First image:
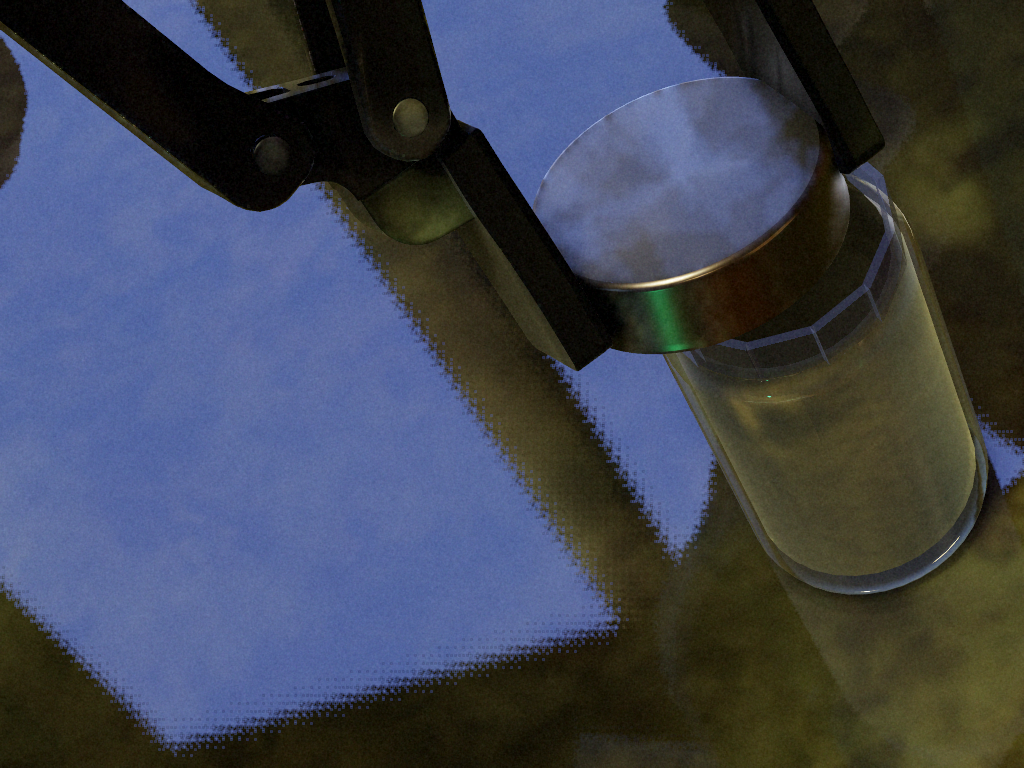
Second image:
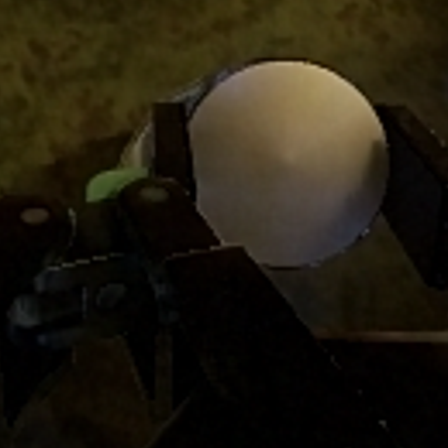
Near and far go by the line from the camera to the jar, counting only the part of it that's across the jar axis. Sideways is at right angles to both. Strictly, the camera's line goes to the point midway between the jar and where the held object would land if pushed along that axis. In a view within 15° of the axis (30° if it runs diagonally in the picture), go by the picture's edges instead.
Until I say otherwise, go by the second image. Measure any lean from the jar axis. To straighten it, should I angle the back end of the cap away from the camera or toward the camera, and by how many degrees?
Away from the camera, 11 degrees
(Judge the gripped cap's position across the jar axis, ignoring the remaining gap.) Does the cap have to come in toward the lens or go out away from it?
in
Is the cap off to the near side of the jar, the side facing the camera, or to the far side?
far
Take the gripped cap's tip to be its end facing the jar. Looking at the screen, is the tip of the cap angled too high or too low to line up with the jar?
Too high
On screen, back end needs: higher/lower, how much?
Higher, 8°
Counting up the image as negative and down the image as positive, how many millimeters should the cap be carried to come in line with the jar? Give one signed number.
-5 mm
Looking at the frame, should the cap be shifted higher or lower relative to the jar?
Higher
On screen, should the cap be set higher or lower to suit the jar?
higher
